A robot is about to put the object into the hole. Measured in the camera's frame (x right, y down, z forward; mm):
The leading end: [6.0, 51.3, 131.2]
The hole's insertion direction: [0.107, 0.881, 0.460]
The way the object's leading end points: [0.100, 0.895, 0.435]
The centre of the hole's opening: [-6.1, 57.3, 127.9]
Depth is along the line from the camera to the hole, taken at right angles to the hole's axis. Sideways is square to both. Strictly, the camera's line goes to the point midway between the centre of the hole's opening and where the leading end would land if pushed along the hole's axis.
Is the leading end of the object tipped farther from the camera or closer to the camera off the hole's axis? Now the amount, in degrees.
closer, 2 deg
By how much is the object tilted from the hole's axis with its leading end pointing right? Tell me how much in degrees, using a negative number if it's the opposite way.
-1
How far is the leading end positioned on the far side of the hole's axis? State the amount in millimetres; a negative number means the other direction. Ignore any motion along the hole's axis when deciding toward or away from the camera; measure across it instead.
4.0
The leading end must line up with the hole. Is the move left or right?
left
